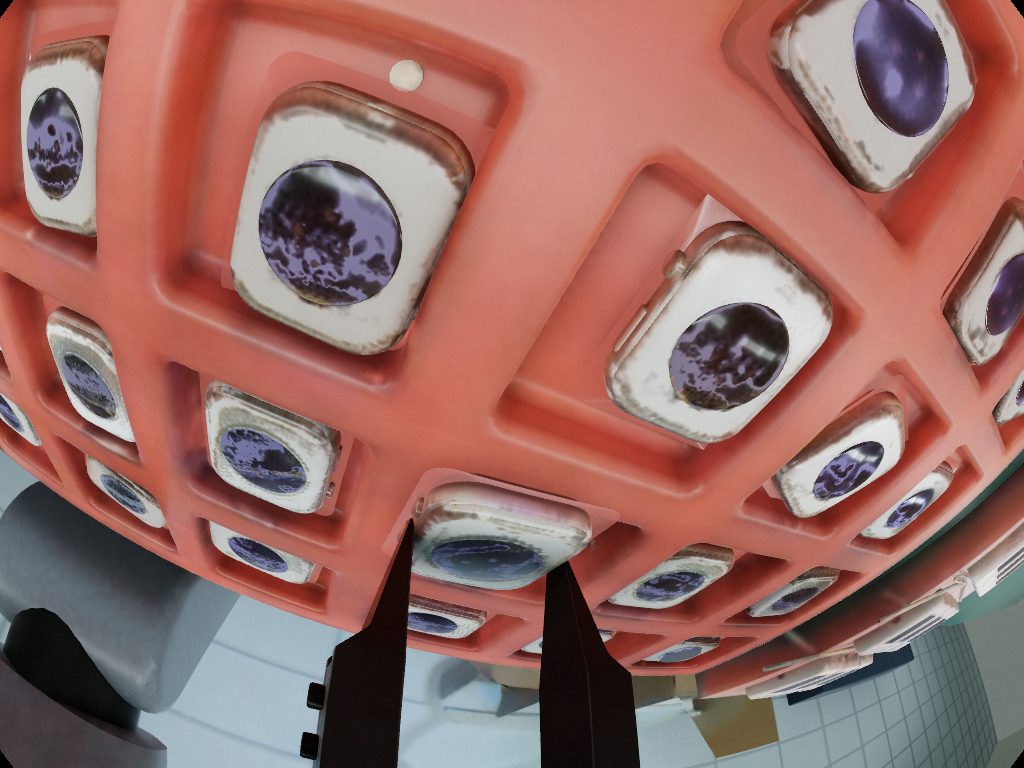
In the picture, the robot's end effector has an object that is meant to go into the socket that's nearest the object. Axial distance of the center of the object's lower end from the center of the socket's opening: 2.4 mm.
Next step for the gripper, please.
Tilt the object's rear end 6° closer to the camera, pivoting on its leading end. Shift the object 7.0 mm right and 21.0 mm farther from the camera. Then guide it straight in.
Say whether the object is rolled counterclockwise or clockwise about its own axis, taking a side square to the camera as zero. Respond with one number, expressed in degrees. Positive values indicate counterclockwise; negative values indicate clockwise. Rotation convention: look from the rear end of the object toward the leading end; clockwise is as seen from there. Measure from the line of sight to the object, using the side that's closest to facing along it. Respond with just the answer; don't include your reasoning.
-21
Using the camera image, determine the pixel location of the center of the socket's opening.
[513, 557]
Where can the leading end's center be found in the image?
[488, 525]
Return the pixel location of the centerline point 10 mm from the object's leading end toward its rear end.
[486, 562]
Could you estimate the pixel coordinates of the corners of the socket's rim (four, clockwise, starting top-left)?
[450, 472], [656, 530], [552, 605], [393, 569]
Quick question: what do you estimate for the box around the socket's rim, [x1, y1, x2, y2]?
[393, 472, 656, 605]
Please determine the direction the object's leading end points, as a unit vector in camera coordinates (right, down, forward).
[0.02, -0.71, 0.71]
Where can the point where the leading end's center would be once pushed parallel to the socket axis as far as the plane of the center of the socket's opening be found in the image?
[489, 516]
